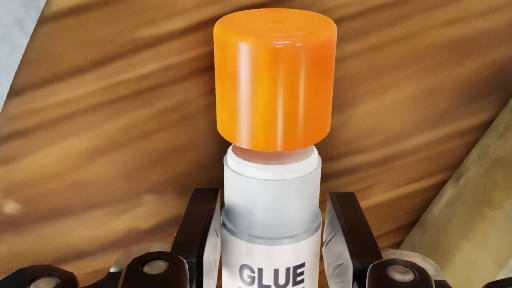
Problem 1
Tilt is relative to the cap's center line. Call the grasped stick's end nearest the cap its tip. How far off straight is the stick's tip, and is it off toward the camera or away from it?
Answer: 6°, away from the camera

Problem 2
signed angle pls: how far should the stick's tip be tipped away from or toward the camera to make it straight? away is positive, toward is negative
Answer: -6°
